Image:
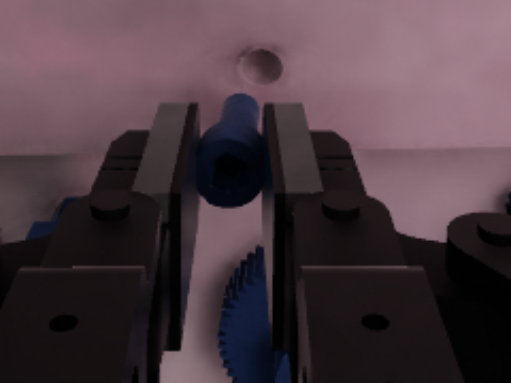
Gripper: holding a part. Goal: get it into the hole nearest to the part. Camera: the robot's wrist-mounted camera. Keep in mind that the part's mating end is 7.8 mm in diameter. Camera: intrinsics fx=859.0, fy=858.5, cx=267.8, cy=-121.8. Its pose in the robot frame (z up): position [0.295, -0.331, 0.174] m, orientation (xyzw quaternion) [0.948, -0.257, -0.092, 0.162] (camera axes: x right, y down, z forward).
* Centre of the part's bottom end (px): [240, 111]
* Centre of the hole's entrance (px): [261, 67]
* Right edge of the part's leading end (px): [260, 115]
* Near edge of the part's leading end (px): [244, 92]
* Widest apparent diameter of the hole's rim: 40 px
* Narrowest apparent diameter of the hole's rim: 34 px
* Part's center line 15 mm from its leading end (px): [234, 143]
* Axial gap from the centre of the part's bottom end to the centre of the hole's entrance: 13.4 mm
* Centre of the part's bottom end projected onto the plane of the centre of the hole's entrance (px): [248, 72]

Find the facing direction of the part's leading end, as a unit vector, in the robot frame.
[-0.16, -0.18, -0.97]

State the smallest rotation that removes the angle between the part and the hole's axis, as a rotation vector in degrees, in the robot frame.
[11, -9, 0]

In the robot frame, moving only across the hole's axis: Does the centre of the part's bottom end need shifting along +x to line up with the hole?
Yes

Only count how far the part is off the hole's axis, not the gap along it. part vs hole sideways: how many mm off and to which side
2.5 mm, left

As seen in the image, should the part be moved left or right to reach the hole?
Right

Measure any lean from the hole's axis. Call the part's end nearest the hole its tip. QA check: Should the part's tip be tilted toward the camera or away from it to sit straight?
The tip should be tilted 14° toward the camera.

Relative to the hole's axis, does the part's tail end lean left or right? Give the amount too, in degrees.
0°

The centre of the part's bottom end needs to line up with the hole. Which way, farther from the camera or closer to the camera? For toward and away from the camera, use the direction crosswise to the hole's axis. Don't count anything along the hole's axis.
Closer
